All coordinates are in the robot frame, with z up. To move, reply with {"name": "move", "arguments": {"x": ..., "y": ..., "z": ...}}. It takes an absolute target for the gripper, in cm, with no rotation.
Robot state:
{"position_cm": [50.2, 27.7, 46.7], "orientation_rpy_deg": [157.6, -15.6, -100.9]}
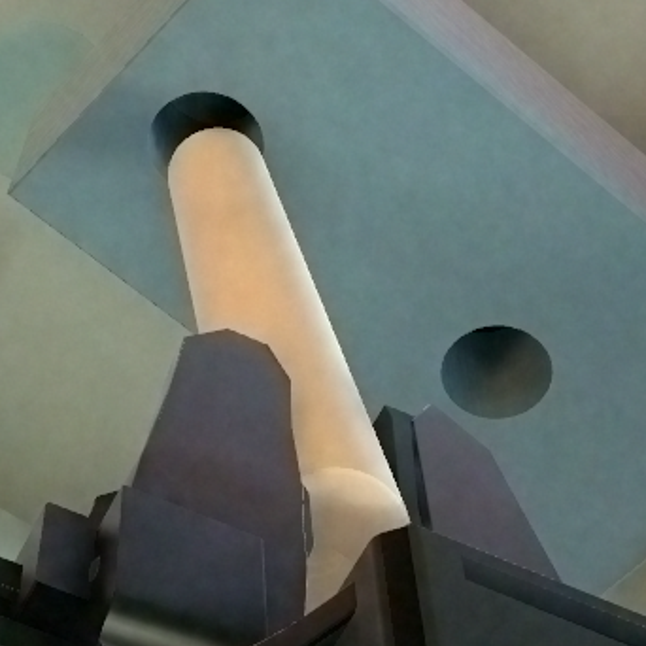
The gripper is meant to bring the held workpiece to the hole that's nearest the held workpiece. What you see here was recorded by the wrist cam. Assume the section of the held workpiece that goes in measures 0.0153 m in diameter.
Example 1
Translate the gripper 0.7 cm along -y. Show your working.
Now at [50.2, 27.7, 46.7]
Move by [0.0, -0.7, 0.0]
x: 50.2 + 0.0 = 50.2
y: 27.7 - 0.7 = 27.0
z: 46.7 + 0.0 = 46.7
Final answer: {"name": "move", "arguments": {"x": 50.2, "y": 27.0, "z": 46.7}}
